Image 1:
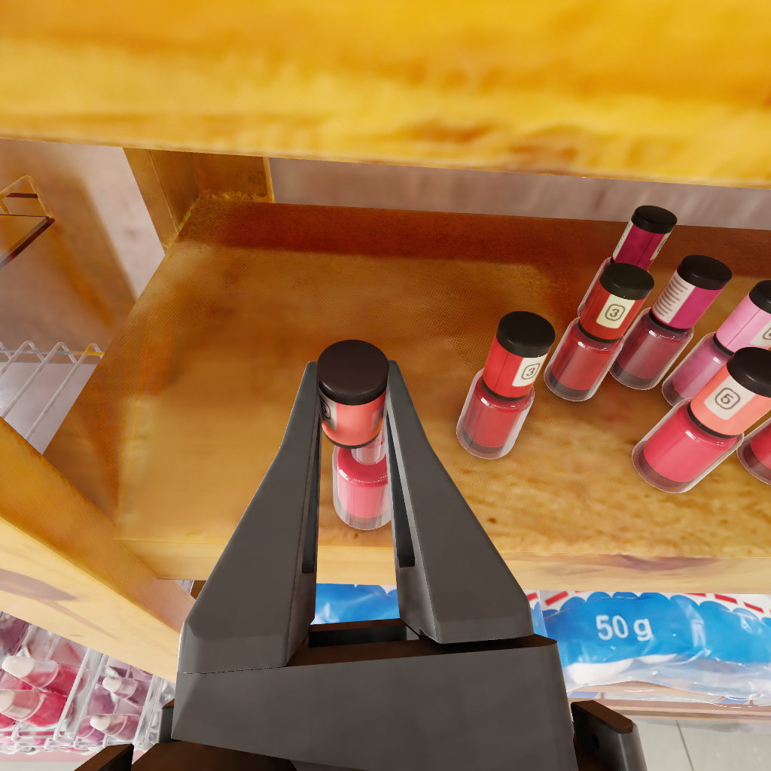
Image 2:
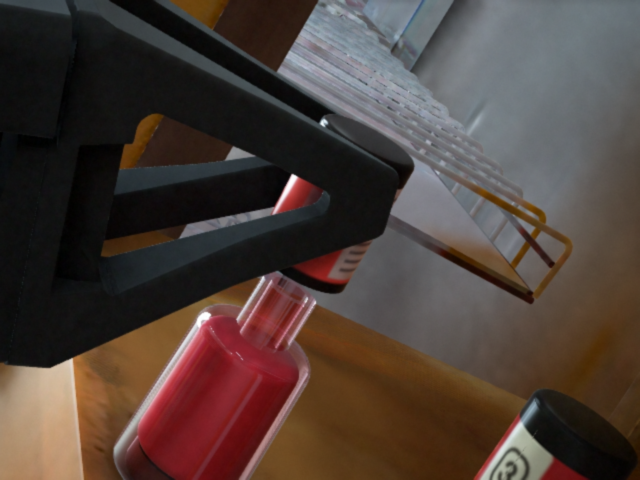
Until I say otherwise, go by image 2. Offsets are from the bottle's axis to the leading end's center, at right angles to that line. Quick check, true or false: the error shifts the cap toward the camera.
False

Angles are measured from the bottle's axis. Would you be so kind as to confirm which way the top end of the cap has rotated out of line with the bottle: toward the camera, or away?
Toward

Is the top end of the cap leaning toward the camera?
Yes

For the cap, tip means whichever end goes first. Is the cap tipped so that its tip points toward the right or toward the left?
Its tip points toward the right.

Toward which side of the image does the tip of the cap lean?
Right

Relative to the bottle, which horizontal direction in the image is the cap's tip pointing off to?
Right
